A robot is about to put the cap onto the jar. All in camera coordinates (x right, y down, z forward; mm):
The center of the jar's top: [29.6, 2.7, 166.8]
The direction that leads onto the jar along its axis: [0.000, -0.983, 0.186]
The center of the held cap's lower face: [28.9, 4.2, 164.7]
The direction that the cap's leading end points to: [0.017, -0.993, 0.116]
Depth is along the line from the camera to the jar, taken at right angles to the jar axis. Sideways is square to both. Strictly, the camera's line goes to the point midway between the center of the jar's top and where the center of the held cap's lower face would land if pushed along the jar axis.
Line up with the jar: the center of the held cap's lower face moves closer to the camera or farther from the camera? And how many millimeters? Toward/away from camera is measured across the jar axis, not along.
Farther, 1.9 mm

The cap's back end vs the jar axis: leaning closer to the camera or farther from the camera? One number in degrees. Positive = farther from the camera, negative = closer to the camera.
4

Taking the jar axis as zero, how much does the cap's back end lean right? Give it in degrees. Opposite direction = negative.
-2
